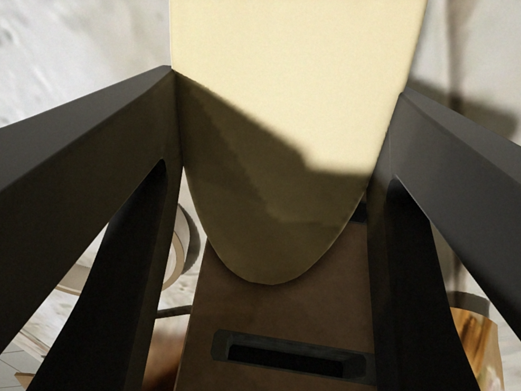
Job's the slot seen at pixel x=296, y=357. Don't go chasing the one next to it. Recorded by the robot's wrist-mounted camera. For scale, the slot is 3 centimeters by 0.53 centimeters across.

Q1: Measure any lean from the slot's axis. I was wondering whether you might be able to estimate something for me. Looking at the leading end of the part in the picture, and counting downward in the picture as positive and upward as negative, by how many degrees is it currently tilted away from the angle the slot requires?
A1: +21°
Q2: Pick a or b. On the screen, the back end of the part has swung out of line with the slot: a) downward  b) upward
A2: b
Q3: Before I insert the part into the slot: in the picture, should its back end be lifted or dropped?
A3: Dropped
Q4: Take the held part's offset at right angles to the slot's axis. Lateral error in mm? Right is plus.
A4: -8 mm
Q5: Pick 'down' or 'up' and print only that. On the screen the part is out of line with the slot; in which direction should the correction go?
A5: down
